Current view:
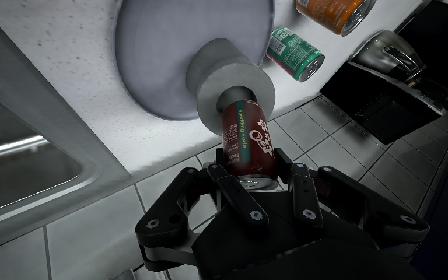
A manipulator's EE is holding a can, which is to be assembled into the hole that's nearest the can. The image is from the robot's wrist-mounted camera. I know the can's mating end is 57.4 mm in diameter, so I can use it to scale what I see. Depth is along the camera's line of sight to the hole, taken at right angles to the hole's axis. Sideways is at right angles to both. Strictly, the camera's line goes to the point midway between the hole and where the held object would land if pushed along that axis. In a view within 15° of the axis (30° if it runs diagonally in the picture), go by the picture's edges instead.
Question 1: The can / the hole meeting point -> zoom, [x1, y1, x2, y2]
[180, 30, 350, 200]
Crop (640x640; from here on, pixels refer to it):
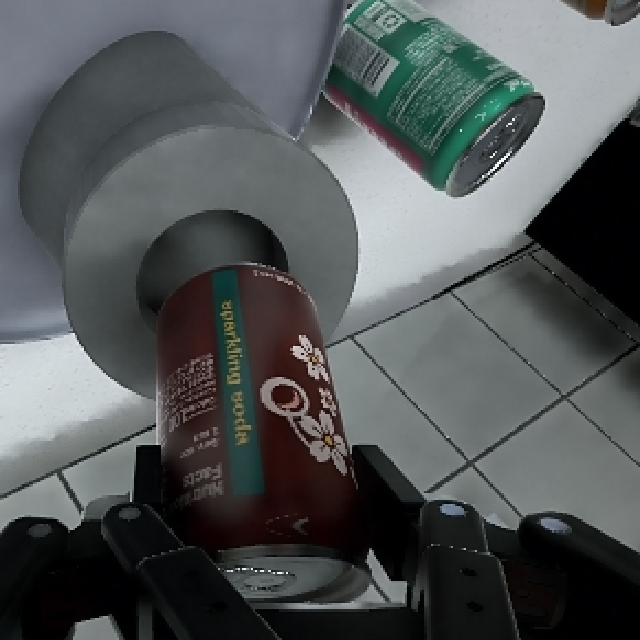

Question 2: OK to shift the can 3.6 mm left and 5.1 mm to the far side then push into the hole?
No. That move goes the wrong way. Swing the can's rear end 12.0° right and 13.4° to the near side, pivoting on its leading end. Move the can 3.6 mm left and 5.1 mm to the near side. Then push it straight in.
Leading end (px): (233, 310)
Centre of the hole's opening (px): (213, 287)
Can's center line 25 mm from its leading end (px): (239, 362)
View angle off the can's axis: 44.9°
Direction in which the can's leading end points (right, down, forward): [-0.01, -0.82, 0.58]
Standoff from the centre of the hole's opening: 13.5 mm
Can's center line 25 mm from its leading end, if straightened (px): (248, 345)
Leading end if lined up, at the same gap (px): (219, 303)
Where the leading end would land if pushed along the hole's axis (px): (226, 294)
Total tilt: 17.9°
